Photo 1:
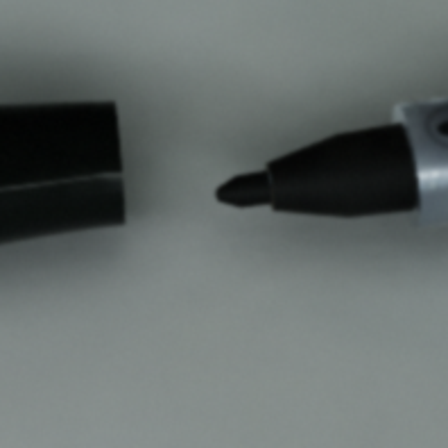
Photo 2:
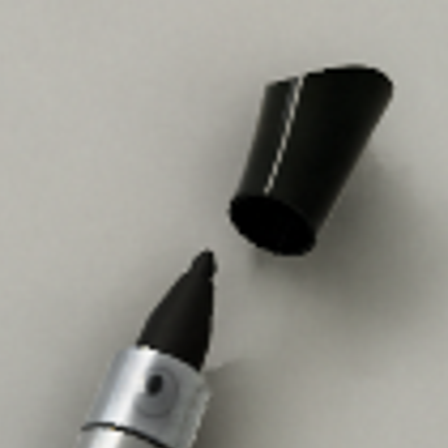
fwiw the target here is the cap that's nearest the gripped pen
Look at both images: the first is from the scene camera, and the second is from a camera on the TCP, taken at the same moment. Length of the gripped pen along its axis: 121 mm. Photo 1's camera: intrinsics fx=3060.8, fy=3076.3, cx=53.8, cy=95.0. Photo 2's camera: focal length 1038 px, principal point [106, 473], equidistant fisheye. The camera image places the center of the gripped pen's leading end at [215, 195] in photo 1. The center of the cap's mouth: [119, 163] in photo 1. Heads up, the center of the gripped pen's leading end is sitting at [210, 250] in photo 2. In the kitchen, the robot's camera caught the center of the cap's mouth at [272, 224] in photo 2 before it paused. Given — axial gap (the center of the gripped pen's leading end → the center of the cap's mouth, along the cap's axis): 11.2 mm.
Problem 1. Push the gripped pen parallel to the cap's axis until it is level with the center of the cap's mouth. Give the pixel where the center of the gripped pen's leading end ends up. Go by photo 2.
[236, 199]
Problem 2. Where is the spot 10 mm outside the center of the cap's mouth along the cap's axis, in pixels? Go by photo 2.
[250, 270]
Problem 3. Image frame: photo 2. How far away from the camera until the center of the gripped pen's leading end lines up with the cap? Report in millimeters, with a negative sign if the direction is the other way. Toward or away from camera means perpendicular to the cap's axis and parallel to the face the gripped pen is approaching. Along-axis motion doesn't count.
2
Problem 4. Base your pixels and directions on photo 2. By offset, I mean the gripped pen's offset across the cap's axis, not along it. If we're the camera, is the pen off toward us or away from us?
toward us
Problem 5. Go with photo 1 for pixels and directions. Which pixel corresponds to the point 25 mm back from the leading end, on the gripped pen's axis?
[415, 165]
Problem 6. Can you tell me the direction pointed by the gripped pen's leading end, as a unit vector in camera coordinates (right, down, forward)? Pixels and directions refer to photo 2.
[0.35, -0.88, 0.33]
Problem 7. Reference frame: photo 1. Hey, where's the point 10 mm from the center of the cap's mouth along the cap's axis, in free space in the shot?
[199, 156]
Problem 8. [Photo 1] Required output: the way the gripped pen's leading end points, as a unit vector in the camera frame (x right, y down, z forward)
[-0.99, 0.14, -0.06]
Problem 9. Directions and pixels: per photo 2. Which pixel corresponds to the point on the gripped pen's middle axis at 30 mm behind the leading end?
[146, 413]
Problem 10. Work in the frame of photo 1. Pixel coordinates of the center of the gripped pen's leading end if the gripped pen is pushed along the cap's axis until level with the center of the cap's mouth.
[123, 202]
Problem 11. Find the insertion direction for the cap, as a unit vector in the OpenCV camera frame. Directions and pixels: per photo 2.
[0.43, -0.84, 0.33]
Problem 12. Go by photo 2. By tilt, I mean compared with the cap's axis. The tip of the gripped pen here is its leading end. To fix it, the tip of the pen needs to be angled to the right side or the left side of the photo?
It needs to be angled to the right side.
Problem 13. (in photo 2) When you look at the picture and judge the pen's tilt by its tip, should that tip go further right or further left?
The tip should go further right.
